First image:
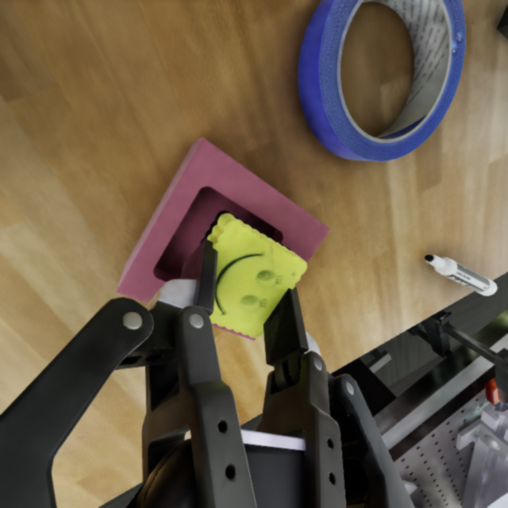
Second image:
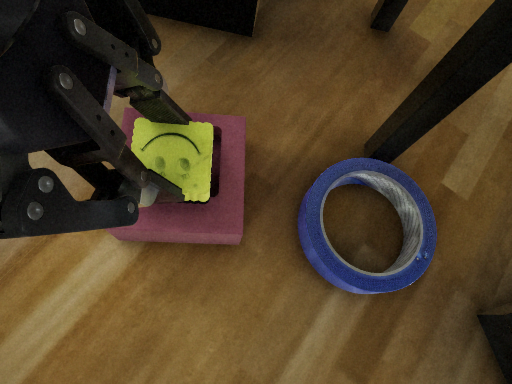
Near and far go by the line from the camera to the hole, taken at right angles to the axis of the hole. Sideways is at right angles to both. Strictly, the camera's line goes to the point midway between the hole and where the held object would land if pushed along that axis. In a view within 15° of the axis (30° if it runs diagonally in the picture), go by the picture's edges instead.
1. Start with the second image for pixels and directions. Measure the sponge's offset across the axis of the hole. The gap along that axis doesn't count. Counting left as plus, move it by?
-5.5 mm
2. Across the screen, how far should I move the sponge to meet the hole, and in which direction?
5.5 mm to the right
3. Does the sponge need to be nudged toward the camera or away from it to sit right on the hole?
Away from it
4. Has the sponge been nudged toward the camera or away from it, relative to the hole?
Toward it
